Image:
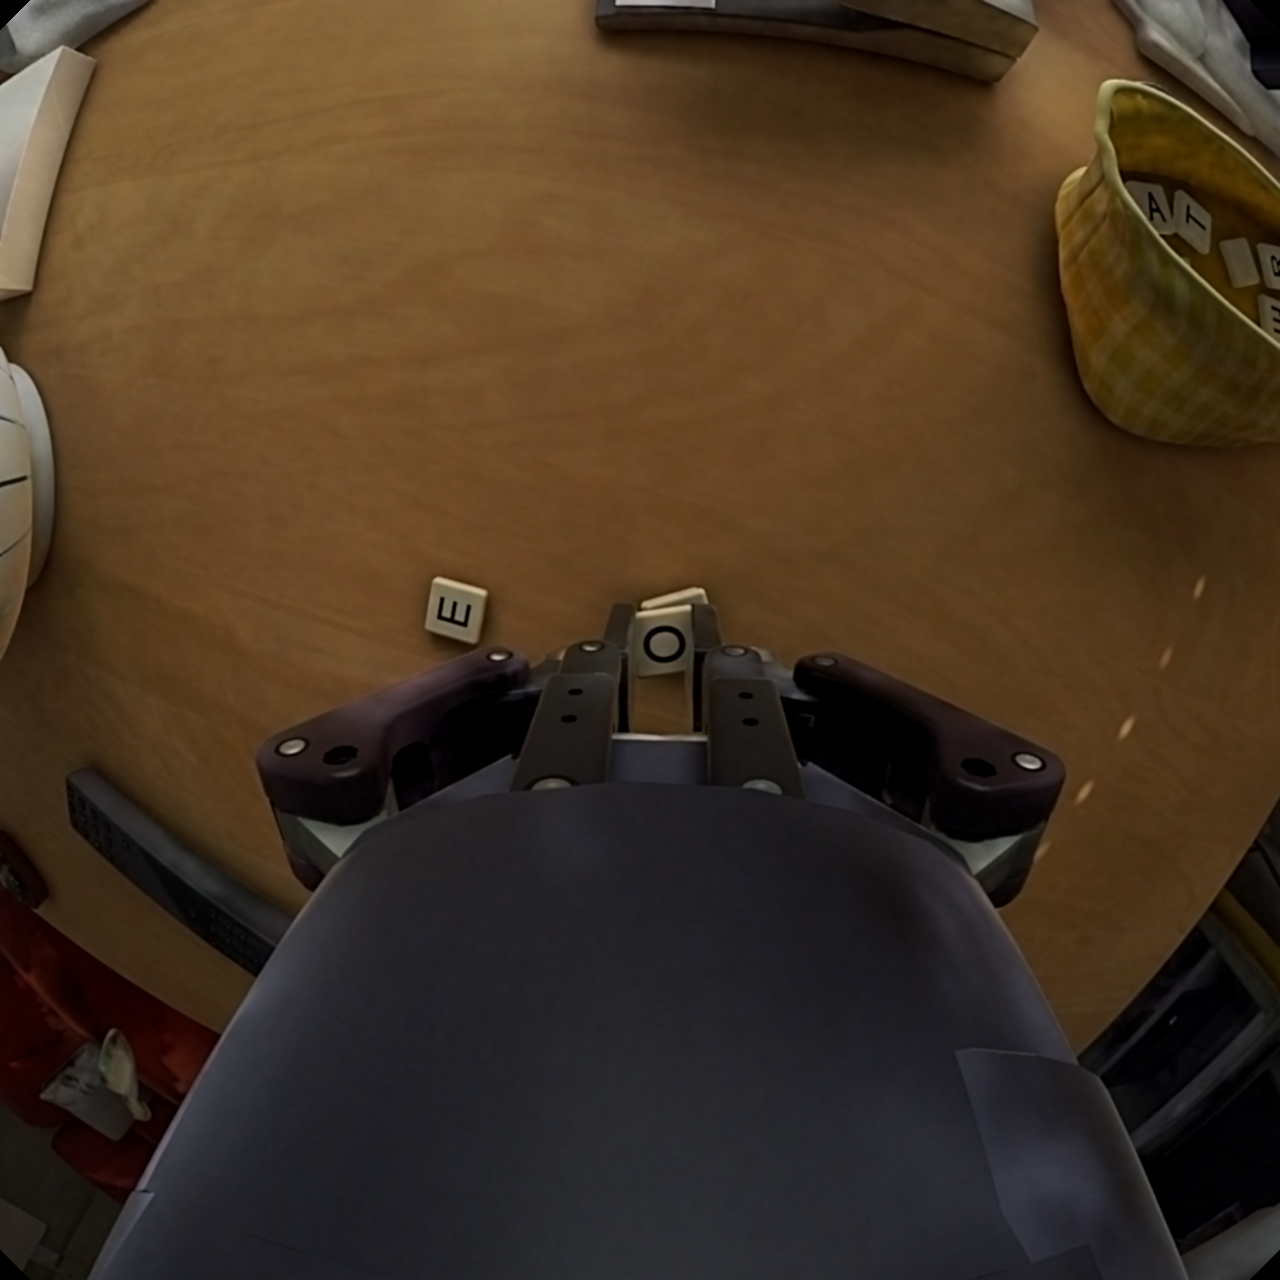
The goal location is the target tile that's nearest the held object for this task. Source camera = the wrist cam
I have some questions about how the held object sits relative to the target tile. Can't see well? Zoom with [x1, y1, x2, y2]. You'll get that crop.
[570, 520, 770, 720]
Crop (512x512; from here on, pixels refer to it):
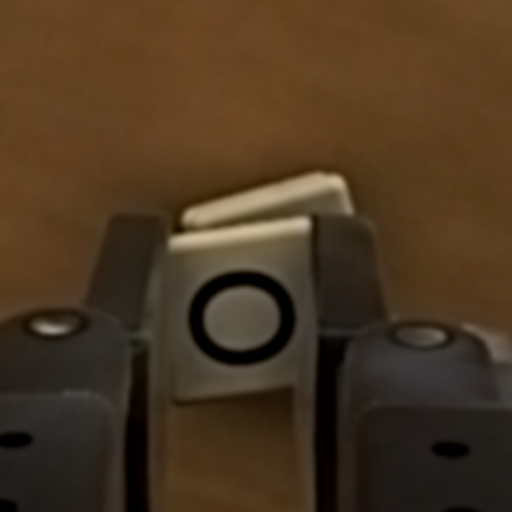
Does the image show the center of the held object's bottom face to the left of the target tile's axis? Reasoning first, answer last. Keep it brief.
Leading end at (241, 307), target tile at (287, 273)
Gap along the axis ≈ 12.9 mm
Pushed straight on, it lands at (242, 271)
Its miss has a component of 45.0 px left
Scale that way ≈ 8.43 px/mm
Offset = 45.0 / 8.43 = 5.3 mm
=> Yes
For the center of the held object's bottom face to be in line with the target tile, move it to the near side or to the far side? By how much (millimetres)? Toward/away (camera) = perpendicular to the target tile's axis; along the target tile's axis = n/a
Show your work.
Leading end at (241, 307), target tile at (287, 273)
Gap along the axis ≈ 12.9 mm
Pushed straight on, it lands at (242, 271)
Its miss has a component of 2.9 px to the near side
Scale that way ≈ 8.01 px/mm
Offset = 2.9 / 8.01 = 0.4 mm
=> Far side, 0.4 mm
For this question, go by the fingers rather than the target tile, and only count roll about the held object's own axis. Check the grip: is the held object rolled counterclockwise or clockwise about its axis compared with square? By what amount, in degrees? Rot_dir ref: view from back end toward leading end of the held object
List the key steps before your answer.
Across its leading end, its midline runs from (158, 319) to (325, 296)
Square in the fingers, that would run from (156, 306) to (326, 309)
So it's rolled about 10° counterclockwise
=> Counterclockwise, 10 deg
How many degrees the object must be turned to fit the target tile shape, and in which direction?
8° counterclockwise
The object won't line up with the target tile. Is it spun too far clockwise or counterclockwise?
It's spun 8° too far clockwise.
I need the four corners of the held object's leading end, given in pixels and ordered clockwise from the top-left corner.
(144, 238), (314, 213), (336, 376), (171, 398)
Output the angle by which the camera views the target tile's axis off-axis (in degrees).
18 deg
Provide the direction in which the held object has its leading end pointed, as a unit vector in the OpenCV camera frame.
[0.05, -0.27, 0.96]
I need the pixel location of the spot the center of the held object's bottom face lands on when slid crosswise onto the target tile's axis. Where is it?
(289, 310)
